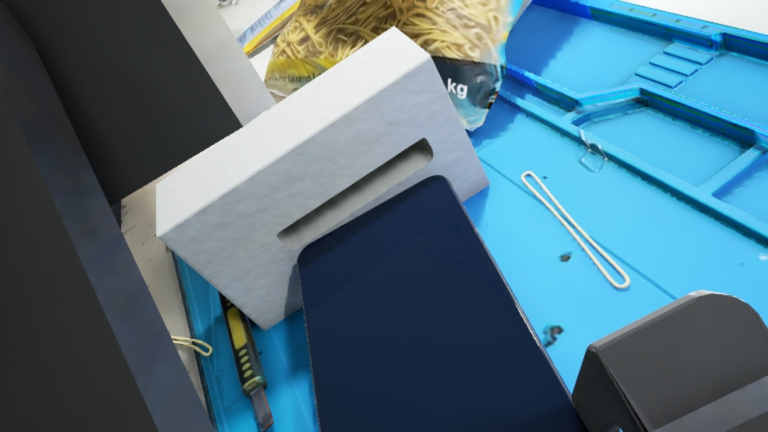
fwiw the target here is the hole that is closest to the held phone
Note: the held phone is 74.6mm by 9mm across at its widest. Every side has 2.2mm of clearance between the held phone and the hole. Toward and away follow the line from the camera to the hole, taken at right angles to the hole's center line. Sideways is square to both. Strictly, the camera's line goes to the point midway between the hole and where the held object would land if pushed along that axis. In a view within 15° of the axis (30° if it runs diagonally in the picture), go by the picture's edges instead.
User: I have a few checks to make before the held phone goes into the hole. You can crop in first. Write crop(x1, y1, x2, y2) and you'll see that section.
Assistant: crop(270, 0, 700, 430)
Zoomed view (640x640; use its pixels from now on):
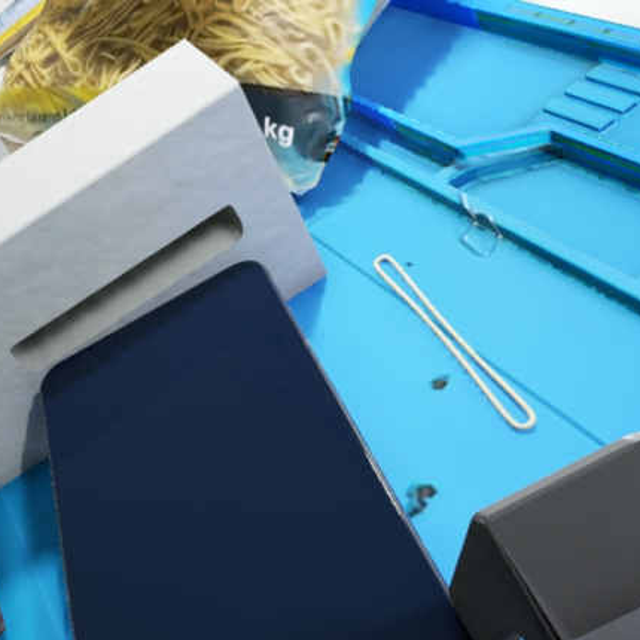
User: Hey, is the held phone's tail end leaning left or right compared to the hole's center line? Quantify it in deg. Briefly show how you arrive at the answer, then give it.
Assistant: Leading end at [150, 321]
50 mm back along its center line: [189, 440]
If it were straight, that would be at [212, 431]
The difference has a component of 24.8 px left
At about 4.05 px/mm, that's 24.8 / 4.05 = 6.1 mm
Its tail end leans asin(6.1 / 50) = 7° that way, so its leading end points right
=> 7° left
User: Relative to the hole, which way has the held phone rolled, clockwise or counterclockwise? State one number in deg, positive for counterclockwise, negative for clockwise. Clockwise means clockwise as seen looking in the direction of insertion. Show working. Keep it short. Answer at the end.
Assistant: Across its leading end, its midline runs from [53, 375] to [250, 265]
Matched to the hole, that would run from [53, 375] to [250, 266]
So it's rolled about 0°
=> 0
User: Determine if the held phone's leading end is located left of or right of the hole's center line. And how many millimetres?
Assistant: 0.9 mm right
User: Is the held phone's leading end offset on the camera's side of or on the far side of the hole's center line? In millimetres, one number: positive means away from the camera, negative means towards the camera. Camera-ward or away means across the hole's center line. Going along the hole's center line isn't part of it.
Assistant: +6.0
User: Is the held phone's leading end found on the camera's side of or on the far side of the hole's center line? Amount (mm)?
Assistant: 6.0 mm to the far side
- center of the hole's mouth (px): [129, 291]
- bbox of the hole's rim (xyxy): [10, 210, 243, 368]
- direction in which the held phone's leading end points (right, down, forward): [-0.21, -0.59, 0.78]
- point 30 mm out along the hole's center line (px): [161, 348]
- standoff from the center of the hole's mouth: 10.1 mm
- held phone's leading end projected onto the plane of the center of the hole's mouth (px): [139, 303]
